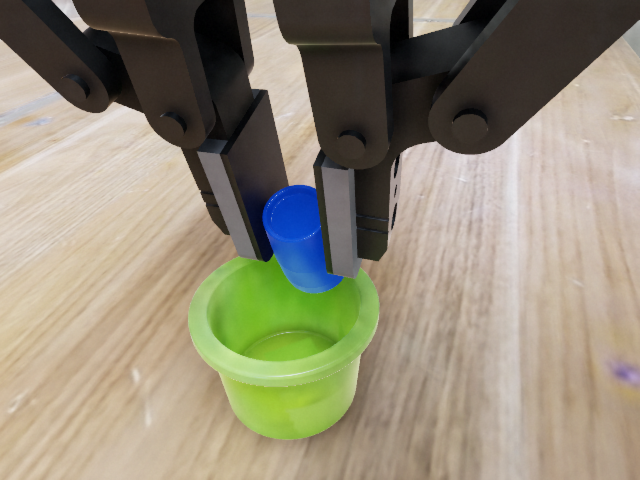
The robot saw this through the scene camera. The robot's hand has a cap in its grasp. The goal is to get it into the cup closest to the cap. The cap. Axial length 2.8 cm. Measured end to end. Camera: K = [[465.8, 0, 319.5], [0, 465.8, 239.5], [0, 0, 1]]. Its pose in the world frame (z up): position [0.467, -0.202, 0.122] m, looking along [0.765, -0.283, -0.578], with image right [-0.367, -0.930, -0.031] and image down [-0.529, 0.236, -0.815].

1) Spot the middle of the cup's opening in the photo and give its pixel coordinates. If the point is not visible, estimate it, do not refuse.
(284, 299)
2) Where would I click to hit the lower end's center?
(316, 263)
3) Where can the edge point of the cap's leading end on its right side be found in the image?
(349, 258)
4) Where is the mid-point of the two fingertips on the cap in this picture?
(305, 222)
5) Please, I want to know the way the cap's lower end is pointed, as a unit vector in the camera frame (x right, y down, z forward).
[0.18, 0.47, 0.87]
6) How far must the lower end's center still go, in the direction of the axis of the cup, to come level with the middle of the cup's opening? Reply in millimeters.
5 mm
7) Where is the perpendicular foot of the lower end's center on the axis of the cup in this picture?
(282, 285)
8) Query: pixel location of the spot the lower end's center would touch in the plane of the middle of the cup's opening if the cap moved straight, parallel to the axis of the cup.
(317, 277)
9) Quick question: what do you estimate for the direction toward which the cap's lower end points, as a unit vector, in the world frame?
[0.35, -0.30, -0.89]
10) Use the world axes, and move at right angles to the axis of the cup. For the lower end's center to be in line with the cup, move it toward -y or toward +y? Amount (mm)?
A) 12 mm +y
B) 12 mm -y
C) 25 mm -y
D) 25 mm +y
A
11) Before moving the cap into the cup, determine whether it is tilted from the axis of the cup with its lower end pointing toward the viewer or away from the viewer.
away
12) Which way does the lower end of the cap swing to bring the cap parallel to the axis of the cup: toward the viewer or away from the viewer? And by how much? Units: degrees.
25° toward
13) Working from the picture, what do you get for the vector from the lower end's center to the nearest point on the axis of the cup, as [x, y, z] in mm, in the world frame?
[-5.3, 11.8, 0.0]
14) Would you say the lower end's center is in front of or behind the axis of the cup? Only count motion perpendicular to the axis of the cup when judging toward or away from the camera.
behind
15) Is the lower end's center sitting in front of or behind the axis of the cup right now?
behind
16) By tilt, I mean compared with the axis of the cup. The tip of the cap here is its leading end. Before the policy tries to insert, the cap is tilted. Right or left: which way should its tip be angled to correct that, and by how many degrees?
Left, 11 degrees
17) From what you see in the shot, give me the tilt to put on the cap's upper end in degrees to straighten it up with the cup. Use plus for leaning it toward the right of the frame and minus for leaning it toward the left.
11°
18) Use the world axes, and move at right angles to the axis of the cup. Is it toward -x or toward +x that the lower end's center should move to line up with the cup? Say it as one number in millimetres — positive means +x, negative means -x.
-5
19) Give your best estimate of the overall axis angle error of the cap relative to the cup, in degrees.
27
